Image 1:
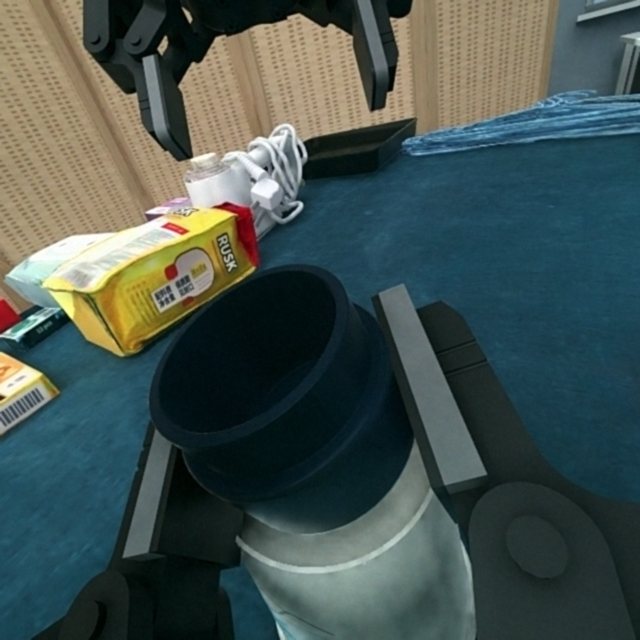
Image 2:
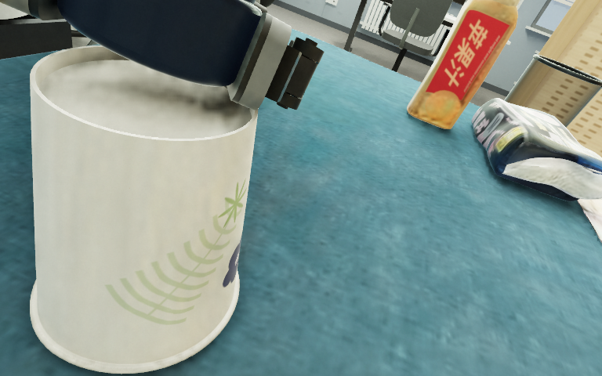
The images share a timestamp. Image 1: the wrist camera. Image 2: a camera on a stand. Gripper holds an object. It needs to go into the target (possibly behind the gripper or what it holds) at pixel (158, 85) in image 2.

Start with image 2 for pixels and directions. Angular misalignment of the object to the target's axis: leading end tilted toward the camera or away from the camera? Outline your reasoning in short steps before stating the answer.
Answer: If it were straight, the object would be seen about 71° from end-on
It's seen about 77° from end-on
Its top leans 77 - 71 = 6° away from the camera, so its leading end points toward the camera
=> toward
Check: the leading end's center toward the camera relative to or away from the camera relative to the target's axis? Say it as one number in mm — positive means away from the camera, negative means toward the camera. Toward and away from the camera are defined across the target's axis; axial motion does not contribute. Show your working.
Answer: Image 2: leading end at [155, 49], target at [158, 85]
Image 1: leading end at [321, 427], target at [322, 440]
Let g be the gap along the axis, d the offset away from image 2's camera, and s the offset to the right in image 2
s ≈ -1.2 mm
In image 2 it looks 8.7 mm out along the axis: 0.91 g + 0.4 d = 8.7
In image 1 it looks 2.6 mm out along the axis: 0.61 g - 0.79 d + 0.1 s = 2.6
Solving: g = 8.3 mm, d = 2.9 mm
=> 2.9
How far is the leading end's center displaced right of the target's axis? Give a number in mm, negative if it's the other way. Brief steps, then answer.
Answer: Leading end at [155, 49], target at [158, 85]
Gap along the axis ≈ 8.2 mm
Pushed straight in, it lands at [153, 80]
Its miss has a component of 5.1 px left
Scale that way ≈ 4.15 px/mm
Offset = 5.1 / 4.15 = 1.2 mm
=> -1.2
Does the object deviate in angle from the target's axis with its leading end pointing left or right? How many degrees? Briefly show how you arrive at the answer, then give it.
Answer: Leading end at [155, 49]
10 mm back along its center line: [167, 10]
If it were straight, that would be at [157, 7]
The difference has a component of 10.2 px right
At about 4.63 px/mm, that's 10.2 / 4.63 = 2.2 mm
Its top leans asin(2.2 / 10) = 13° that way, so its leading end points left
=> 13 degrees left
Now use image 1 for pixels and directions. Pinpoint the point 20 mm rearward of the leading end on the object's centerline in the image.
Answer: [276, 375]
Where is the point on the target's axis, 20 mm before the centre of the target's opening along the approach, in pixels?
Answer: [301, 382]
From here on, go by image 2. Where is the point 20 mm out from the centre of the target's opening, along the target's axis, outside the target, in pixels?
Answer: [163, 3]
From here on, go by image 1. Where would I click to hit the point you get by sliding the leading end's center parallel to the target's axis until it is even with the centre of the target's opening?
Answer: [329, 449]
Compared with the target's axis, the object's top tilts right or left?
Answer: left
